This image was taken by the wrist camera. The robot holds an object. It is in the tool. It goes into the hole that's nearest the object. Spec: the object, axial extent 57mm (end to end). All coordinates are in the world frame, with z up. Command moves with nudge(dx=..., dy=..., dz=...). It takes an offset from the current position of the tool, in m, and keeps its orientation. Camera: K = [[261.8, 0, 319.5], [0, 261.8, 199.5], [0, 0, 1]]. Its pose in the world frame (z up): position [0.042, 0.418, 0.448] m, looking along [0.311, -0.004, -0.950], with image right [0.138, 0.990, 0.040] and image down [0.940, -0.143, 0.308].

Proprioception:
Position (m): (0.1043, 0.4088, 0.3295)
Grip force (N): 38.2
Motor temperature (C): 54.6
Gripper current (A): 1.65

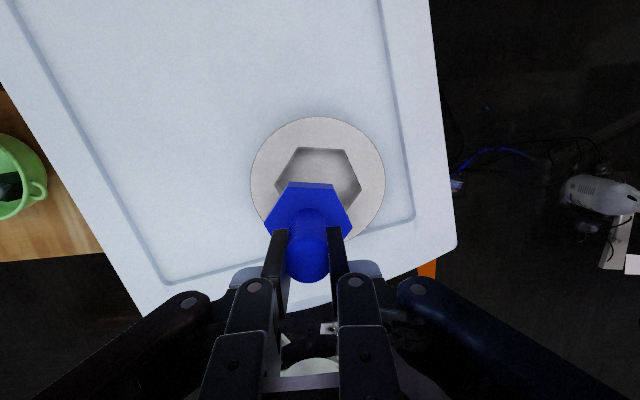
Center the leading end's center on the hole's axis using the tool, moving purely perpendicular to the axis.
nudge(dx=-0.0154, dy=0.0088, dz=0.0000)

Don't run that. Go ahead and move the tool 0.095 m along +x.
nudge(dx=0.0950, dy=0.0000, dz=0.0000)
